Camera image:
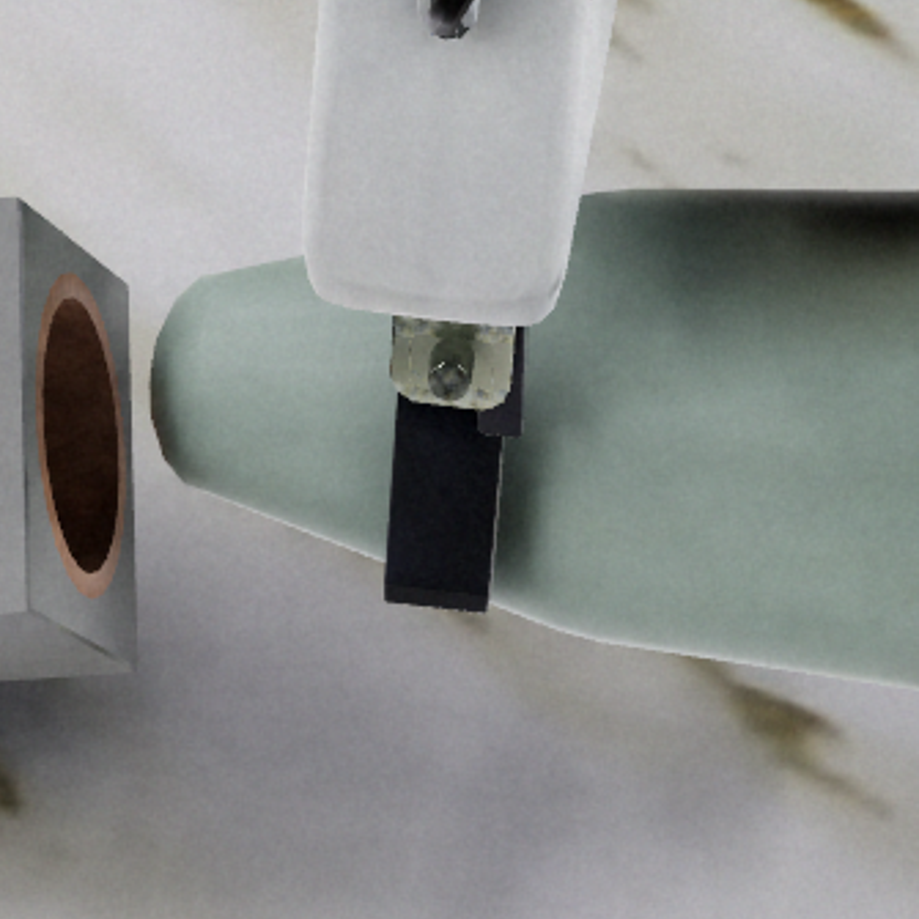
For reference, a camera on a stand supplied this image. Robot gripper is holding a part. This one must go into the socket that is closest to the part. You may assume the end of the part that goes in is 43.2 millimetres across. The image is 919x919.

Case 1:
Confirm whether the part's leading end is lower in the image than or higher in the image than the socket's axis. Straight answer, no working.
Higher
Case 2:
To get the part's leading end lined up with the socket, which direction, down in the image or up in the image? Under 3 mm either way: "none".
Down
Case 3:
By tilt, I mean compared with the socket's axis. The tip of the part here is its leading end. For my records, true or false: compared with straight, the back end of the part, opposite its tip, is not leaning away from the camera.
False
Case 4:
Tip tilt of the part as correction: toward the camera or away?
As correction, the tip should be tilted 5° away from the camera.
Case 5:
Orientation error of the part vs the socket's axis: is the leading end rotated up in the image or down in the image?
Up
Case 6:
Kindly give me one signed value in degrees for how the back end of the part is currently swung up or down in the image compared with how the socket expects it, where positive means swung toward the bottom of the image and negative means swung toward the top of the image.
+9°
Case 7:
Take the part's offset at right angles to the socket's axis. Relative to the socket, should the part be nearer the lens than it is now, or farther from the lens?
Nearer
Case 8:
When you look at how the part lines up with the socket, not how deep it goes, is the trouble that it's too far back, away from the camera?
Yes
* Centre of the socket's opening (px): (81, 435)
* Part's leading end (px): (151, 377)
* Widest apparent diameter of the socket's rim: 278 px
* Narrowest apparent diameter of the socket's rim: 74 px
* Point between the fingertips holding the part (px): (465, 456)
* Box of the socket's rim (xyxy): [42, 297, 119, 574]
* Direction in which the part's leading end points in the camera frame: [-0.98, -0.08, 0.18]
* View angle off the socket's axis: 75°
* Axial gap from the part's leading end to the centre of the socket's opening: 0.0085 m
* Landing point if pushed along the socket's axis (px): (100, 381)
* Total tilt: 10°
